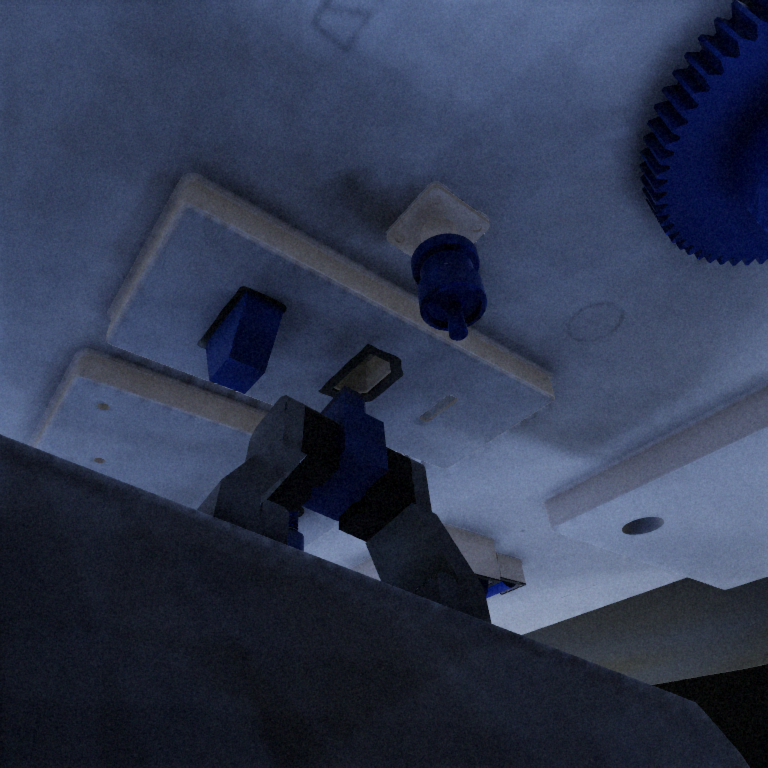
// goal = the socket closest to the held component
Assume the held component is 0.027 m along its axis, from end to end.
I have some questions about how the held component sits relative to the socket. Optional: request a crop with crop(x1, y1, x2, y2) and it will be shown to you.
crop(190, 300, 470, 580)
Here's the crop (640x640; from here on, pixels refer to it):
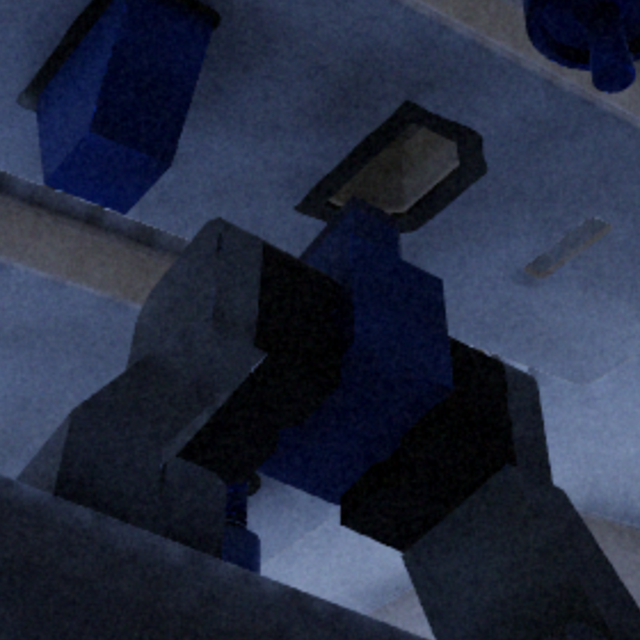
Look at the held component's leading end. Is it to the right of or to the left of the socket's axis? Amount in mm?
7 mm left
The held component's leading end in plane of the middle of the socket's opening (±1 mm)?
no
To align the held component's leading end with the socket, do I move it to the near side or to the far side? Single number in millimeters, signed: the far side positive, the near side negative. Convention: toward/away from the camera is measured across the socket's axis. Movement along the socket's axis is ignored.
-2
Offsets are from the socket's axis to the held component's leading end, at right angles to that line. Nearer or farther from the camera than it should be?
farther
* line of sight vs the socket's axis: 51°
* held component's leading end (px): [341, 255]
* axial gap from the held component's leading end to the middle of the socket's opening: 10 mm
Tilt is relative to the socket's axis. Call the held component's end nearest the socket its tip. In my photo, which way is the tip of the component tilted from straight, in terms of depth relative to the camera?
Away from the camera
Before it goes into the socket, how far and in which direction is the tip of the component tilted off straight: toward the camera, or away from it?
13° away from the camera
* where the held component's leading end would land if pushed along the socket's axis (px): [340, 189]
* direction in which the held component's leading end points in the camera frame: [-0.07, -0.61, 0.79]
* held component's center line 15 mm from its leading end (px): [342, 345]
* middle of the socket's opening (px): [400, 179]
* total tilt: 13°
